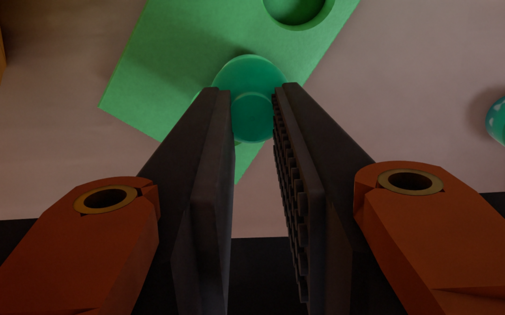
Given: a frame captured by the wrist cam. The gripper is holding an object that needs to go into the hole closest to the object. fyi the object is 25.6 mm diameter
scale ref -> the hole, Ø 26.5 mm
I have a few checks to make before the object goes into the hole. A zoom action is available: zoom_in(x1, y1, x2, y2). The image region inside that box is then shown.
zoom_in(140, 0, 410, 270)
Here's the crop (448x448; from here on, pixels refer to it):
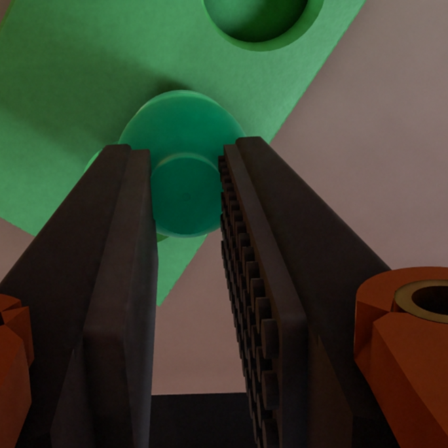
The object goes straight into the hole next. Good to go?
No. Tilt the object's rear end 2.9 degrees left and 2.6 degrees away from the camera, pivoting on its leading end. Move the object 6.7 mm left and 16.8 mm away from the camera. Then push it straight in.
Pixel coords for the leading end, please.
[181, 145]
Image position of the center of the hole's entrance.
[135, 194]
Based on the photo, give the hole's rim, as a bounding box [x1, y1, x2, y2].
[80, 139, 191, 245]
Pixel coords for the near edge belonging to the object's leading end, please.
[198, 91]
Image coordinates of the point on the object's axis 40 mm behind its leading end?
[186, 195]
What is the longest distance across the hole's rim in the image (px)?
112 px
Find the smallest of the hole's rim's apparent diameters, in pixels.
105 px
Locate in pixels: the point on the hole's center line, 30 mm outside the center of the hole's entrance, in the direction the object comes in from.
[119, 238]
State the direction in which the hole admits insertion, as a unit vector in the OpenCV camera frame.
[0.04, -0.39, 0.92]
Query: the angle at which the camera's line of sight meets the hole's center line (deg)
18.1 degrees
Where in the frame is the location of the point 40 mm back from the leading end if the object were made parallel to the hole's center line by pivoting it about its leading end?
[170, 202]
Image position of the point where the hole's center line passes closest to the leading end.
[130, 207]
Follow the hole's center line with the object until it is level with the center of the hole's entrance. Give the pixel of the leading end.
[183, 135]
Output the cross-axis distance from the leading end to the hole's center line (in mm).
18.1 mm
